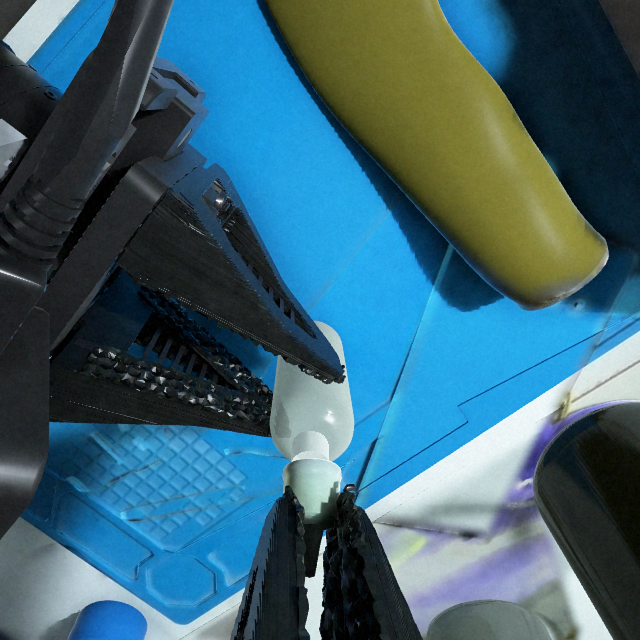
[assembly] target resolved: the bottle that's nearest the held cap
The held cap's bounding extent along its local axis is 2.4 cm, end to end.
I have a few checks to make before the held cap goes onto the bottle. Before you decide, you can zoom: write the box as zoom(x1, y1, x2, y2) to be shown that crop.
zoom(150, 350, 440, 640)
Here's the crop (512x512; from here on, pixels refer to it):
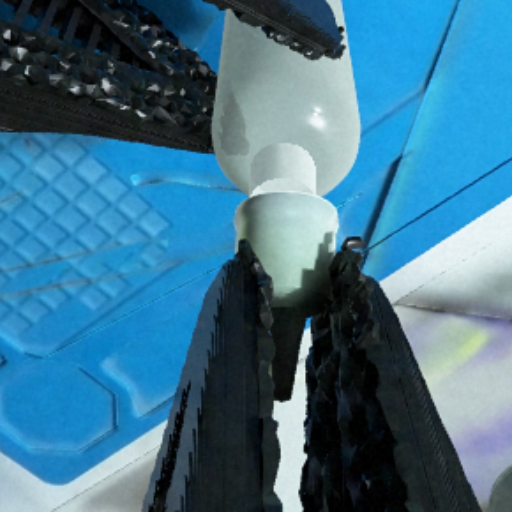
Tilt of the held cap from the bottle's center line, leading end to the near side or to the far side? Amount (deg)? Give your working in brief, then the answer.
Leading end at (286, 215)
20 mm back along its center line: (283, 365)
If it were straight, that would be at (287, 327)
The difference has a component of 50.3 px to the far side
At about 6.05 px/mm, that's 50.3 / 6.05 = 8.3 mm
Its tail end leans asin(8.3 / 20) = 25° that way, so its leading end points to the near side
Answer: Near side, 25°
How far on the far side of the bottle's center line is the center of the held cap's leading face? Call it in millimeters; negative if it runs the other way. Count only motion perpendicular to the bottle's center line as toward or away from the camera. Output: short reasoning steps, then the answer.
Leading end at (286, 215), bottle at (282, 206)
Gap along the axis ≈ 10.6 mm
Pushed straight on, it lands at (285, 169)
Its miss has a component of 37.1 px to the near side
Scale that way ≈ 5.26 px/mm
Offset = 37.1 / 5.26 = 7.1 mm
Answer: -7.1
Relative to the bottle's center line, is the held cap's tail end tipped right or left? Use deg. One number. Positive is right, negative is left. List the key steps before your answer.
Leading end at (286, 215)
20 mm back along its center line: (283, 365)
If it were straight, that would be at (287, 327)
The difference has a component of 3.9 px left
At about 8.11 px/mm, that's 3.9 / 8.11 = 0.5 mm
Its tail end leans asin(0.5 / 20) = 1° that way, so its leading end points right
Answer: -1
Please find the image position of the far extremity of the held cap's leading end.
(286, 238)
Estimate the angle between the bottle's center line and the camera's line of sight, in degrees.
39°
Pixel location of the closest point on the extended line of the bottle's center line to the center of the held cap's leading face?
(282, 254)
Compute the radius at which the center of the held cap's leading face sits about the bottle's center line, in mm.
7.1 mm
